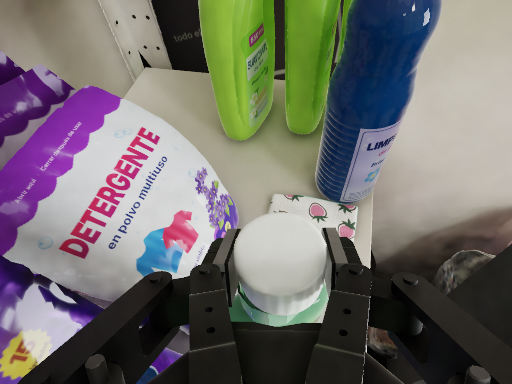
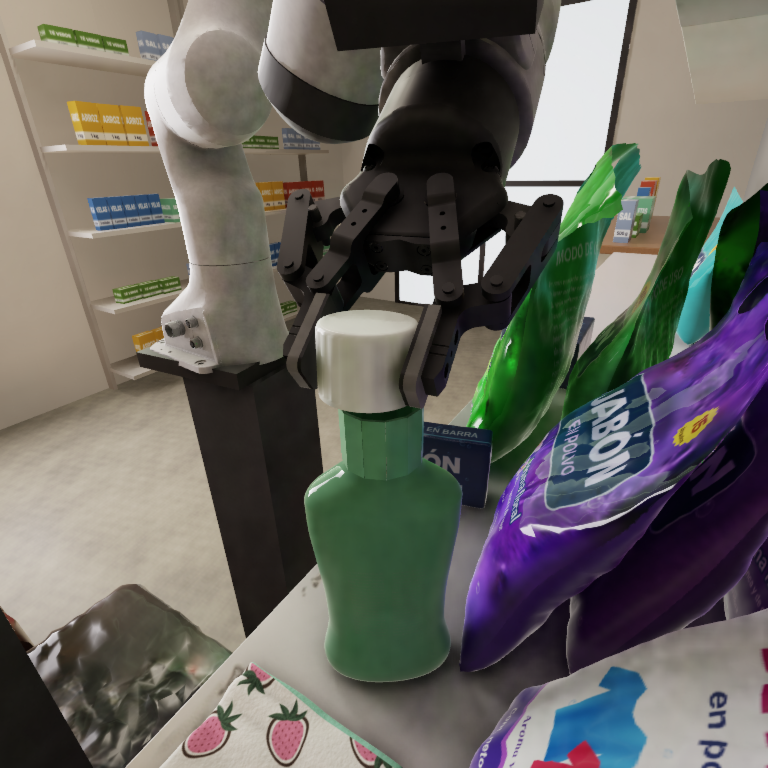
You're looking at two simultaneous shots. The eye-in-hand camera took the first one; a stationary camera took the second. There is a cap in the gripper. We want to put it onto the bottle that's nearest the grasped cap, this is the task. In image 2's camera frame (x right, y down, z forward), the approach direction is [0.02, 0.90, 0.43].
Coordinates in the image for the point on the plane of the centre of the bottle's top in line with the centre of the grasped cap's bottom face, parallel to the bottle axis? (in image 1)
(281, 277)
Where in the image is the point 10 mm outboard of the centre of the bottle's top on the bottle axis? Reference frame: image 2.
(380, 379)
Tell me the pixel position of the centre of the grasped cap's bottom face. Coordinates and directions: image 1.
(281, 275)
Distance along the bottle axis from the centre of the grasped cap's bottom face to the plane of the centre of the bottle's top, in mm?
3.2 mm
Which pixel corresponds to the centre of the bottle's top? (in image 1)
(270, 277)
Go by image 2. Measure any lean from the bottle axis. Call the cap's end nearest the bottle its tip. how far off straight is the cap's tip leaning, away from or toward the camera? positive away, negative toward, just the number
-2°
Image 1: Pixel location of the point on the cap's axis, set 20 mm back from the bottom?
(280, 261)
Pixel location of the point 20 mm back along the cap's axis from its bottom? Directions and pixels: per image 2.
(367, 348)
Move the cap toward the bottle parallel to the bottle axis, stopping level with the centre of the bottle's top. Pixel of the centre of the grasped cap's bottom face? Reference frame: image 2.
(368, 398)
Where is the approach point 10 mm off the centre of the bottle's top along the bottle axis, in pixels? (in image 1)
(269, 270)
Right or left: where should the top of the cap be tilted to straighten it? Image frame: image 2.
left
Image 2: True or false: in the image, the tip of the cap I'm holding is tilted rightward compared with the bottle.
False
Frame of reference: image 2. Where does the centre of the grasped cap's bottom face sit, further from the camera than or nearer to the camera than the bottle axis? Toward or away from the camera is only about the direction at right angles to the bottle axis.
Further
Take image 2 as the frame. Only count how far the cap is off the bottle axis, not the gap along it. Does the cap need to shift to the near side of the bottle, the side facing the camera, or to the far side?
near
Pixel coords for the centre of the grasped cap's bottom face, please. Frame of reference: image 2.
(368, 392)
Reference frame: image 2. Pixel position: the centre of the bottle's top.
(381, 400)
